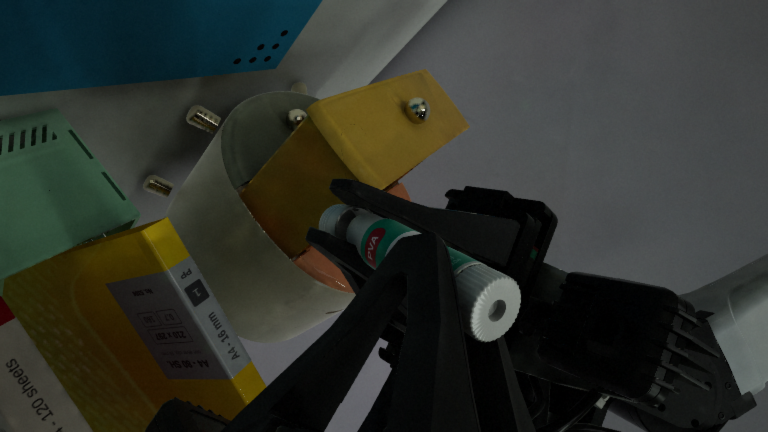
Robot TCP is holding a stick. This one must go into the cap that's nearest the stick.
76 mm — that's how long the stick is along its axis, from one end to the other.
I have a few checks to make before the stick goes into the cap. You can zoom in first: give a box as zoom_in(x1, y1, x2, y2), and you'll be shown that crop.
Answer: zoom_in(310, 170, 410, 270)
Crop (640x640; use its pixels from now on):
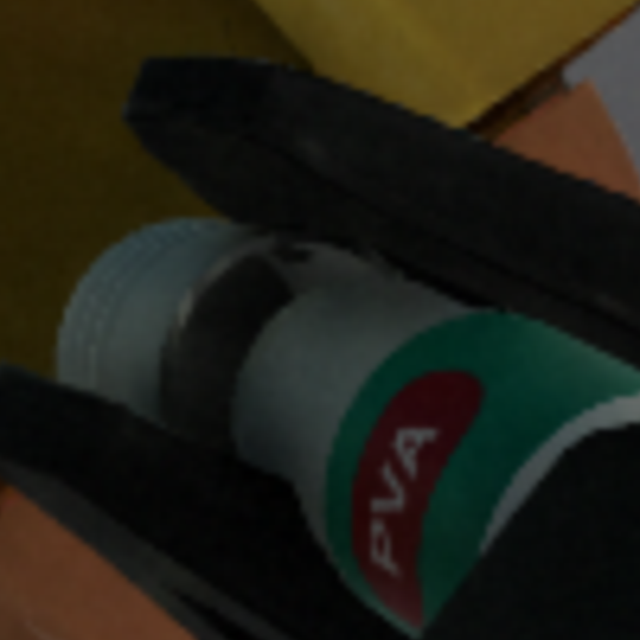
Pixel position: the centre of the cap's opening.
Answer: [300, 382]
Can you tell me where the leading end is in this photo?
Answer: [338, 395]
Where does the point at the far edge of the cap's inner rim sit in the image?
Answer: [423, 406]
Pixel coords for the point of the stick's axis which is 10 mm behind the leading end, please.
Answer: [416, 441]
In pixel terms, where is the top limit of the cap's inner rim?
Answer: [327, 244]
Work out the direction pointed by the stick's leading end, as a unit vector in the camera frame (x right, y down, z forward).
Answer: [-0.51, -0.25, 0.82]
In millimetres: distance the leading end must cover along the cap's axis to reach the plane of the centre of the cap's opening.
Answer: 2.7 mm
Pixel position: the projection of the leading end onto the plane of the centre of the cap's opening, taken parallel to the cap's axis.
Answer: [321, 391]
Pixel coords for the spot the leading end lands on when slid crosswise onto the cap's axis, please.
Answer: [316, 385]
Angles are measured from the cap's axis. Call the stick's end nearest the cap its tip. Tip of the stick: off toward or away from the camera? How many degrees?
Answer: Toward, 7°
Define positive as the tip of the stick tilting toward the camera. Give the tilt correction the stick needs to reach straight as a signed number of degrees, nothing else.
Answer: -7
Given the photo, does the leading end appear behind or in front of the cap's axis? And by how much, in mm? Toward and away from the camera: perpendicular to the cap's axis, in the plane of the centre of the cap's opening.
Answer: 1.6 mm behind
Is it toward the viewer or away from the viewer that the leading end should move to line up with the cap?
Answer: toward
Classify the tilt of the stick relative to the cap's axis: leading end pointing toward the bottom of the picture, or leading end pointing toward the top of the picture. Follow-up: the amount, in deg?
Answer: 11 deg up
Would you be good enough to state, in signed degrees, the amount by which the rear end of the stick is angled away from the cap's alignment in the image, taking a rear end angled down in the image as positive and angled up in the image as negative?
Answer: +11°
